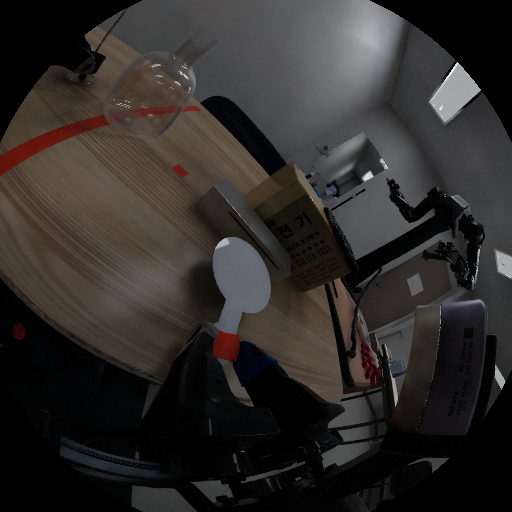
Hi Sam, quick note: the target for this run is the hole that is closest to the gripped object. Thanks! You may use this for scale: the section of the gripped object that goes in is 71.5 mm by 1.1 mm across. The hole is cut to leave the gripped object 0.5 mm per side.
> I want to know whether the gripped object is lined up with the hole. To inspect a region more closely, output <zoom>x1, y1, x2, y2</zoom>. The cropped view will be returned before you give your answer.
<zoom>140, 160, 360, 380</zoom>
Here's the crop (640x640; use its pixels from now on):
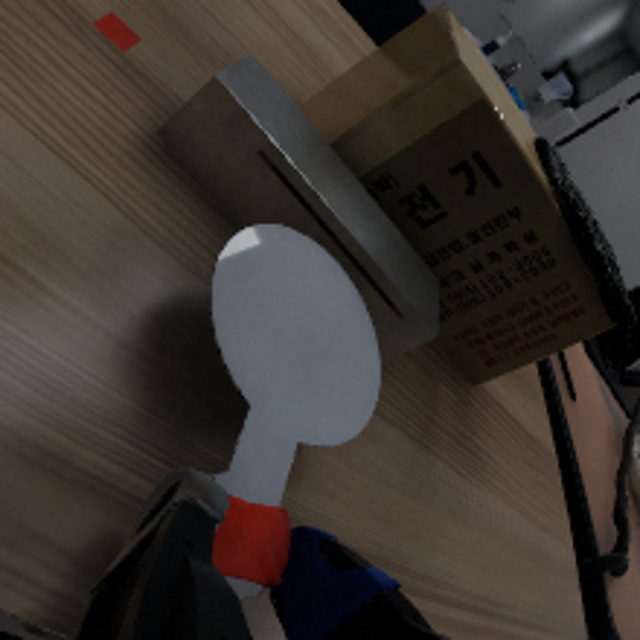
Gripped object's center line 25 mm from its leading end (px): (313, 305)

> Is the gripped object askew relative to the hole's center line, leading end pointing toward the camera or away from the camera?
Toward

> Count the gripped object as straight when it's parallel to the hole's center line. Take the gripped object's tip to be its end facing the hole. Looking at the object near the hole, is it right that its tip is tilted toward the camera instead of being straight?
Yes
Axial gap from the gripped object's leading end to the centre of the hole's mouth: 17.8 mm
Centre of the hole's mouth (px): (335, 239)
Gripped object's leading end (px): (330, 256)

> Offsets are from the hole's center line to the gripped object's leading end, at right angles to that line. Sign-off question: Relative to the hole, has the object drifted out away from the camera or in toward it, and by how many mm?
In toward the camera, 3.4 mm
